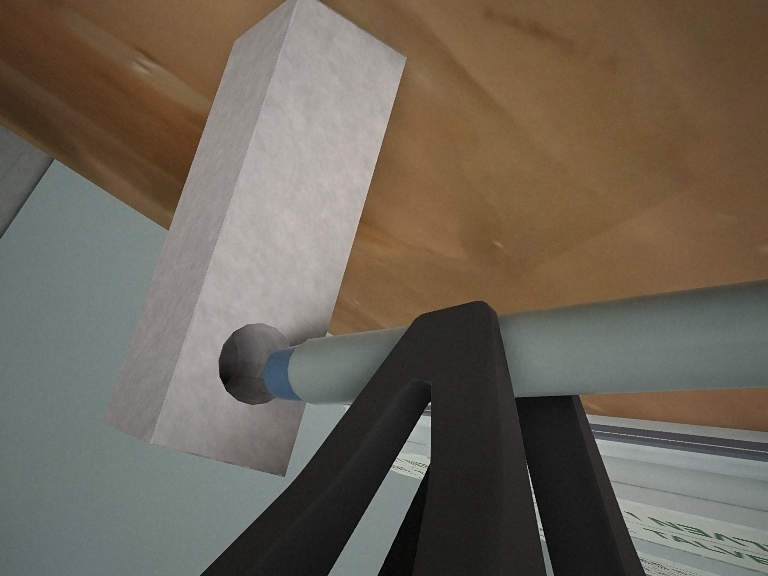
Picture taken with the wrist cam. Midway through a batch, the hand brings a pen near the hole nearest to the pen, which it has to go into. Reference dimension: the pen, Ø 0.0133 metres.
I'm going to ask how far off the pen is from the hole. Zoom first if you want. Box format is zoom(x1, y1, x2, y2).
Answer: zoom(180, 260, 410, 490)
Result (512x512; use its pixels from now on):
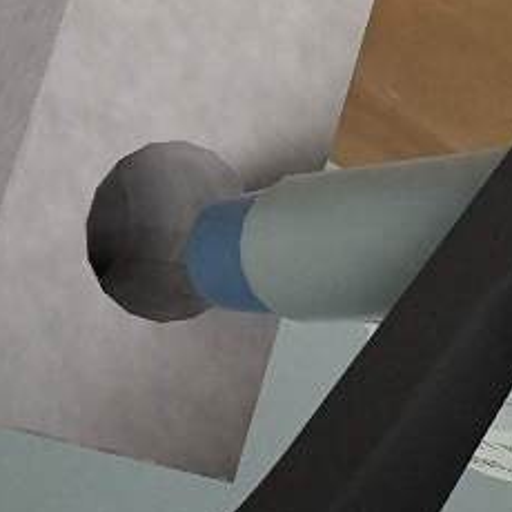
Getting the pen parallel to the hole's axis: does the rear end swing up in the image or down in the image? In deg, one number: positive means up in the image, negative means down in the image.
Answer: -7
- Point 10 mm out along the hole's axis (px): (216, 236)
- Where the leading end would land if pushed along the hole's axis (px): (192, 249)
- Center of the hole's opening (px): (172, 231)
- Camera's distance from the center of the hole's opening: 17.0 cm
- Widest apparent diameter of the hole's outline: 184 px
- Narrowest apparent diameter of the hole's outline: 166 px
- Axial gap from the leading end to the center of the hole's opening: 9.0 mm
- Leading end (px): (232, 254)
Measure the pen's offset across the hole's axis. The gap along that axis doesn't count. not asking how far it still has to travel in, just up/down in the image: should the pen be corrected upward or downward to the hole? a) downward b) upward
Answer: b
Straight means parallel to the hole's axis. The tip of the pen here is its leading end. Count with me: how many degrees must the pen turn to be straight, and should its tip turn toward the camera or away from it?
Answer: 10 degrees, away from the camera.
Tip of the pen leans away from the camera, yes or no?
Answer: No
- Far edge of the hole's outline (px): (253, 241)
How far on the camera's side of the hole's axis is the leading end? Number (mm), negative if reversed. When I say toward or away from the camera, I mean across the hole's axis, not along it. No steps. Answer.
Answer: -2.4
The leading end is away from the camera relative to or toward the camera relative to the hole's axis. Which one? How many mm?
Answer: Away, 2.4 mm
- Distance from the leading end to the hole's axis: 2.9 mm
